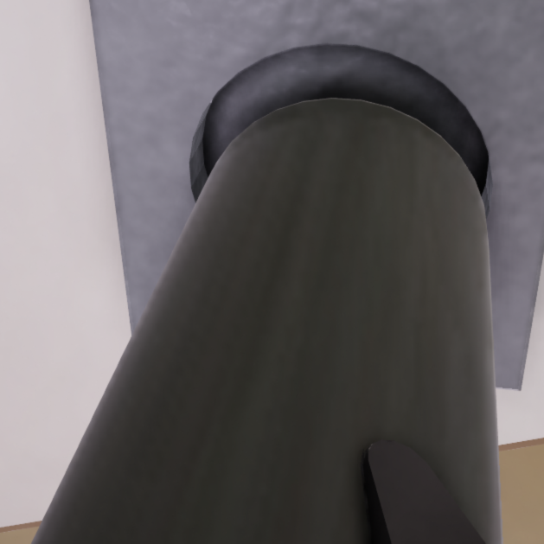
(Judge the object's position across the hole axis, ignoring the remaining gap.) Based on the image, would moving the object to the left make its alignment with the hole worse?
No
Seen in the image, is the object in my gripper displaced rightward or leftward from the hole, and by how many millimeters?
Rightward, 3 mm
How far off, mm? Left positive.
-3 mm
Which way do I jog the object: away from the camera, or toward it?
toward
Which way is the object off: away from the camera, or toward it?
away
